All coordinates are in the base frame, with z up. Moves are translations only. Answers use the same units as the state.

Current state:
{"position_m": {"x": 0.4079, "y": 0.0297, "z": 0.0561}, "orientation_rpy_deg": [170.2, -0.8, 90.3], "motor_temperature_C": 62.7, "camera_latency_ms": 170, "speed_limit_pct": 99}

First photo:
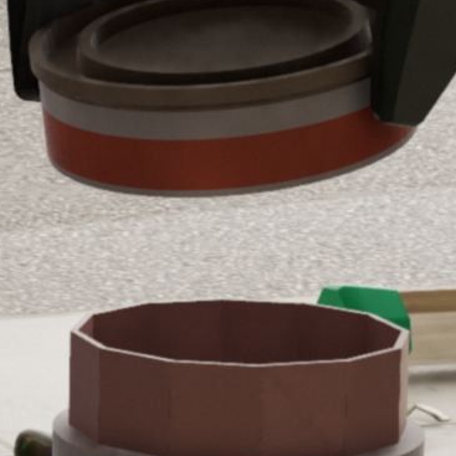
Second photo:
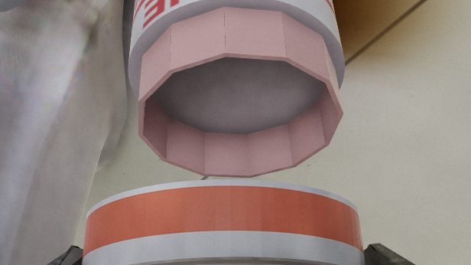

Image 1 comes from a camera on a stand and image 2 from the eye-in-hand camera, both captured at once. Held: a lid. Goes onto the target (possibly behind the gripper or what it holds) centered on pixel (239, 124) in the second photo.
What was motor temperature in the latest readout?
62.7 C
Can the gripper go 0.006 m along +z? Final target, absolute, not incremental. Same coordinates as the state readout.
{"x": 0.4079, "y": 0.0297, "z": 0.0621}
